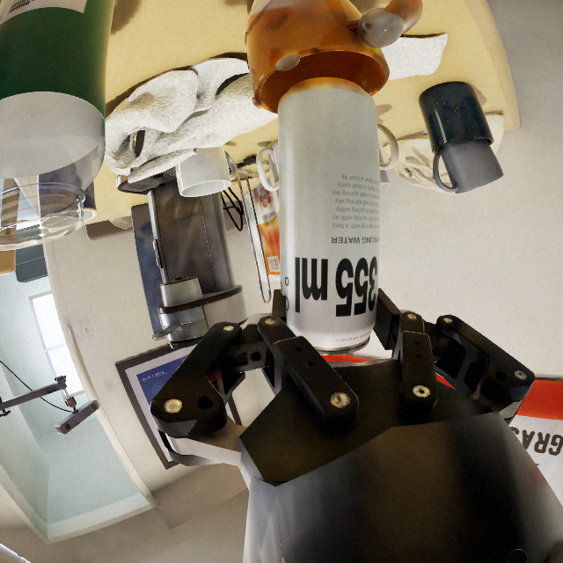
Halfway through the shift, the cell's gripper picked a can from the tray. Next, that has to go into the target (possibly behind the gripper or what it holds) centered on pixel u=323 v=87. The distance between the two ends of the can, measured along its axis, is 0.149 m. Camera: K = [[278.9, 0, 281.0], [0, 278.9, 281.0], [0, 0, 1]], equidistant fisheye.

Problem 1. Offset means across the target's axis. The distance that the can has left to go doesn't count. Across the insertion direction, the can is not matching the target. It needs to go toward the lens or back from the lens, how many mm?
Back from the lens, 5 mm.
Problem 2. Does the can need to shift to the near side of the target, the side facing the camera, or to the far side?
far
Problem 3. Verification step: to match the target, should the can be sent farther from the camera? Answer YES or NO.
YES
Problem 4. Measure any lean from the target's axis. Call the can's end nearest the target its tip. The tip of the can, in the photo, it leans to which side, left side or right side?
right
